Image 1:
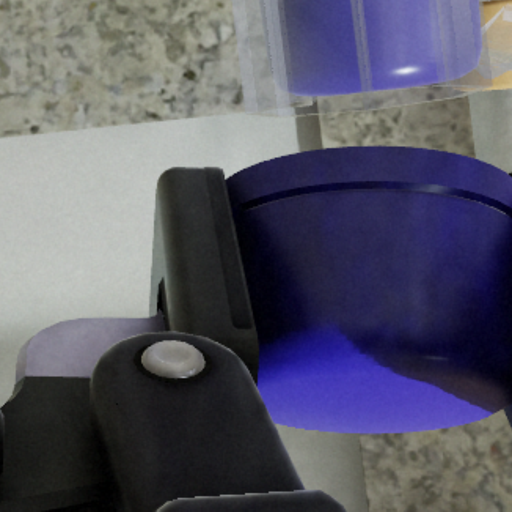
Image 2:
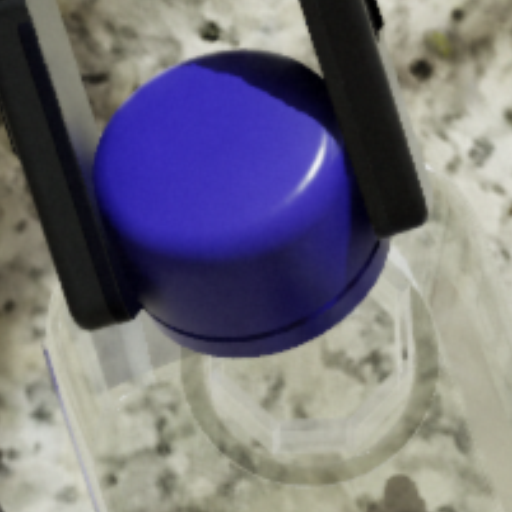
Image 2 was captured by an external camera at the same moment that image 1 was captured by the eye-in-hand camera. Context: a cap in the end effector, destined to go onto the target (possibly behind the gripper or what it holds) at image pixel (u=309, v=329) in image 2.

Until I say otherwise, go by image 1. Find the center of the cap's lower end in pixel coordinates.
(364, 203)
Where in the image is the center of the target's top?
(368, 100)
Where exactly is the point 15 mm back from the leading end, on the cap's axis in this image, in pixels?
(370, 352)
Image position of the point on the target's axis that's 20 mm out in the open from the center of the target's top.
(391, 290)
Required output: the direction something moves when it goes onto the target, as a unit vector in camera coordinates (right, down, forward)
[-0.12, -0.99, -0.01]
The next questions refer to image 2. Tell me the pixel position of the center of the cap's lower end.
(262, 247)
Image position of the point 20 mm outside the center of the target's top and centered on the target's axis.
(309, 294)
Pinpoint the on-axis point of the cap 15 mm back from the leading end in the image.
(225, 169)
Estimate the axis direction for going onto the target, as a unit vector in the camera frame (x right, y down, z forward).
[0.00, 0.21, 0.98]
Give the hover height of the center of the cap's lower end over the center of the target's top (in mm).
9.4 mm
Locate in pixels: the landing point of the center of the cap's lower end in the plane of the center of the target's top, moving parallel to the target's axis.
(263, 265)
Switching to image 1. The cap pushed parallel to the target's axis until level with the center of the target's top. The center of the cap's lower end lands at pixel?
(353, 109)
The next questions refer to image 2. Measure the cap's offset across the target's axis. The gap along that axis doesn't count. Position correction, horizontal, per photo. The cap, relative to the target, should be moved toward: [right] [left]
Right
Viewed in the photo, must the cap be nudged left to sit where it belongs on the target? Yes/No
No
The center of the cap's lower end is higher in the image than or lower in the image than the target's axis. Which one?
higher
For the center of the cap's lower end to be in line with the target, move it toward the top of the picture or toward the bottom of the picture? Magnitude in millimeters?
down, 7.7 mm
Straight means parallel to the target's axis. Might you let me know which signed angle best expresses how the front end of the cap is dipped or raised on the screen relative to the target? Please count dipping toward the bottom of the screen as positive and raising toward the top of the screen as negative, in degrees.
+23.1°
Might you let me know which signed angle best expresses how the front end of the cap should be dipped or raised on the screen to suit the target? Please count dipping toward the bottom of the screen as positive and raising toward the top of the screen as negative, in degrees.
-23.1°
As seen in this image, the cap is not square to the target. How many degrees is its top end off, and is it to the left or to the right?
15.3 degrees, to the left
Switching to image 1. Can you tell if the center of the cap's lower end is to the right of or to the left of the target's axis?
left
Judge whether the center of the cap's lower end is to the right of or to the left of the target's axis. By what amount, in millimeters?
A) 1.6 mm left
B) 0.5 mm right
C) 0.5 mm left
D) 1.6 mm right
A
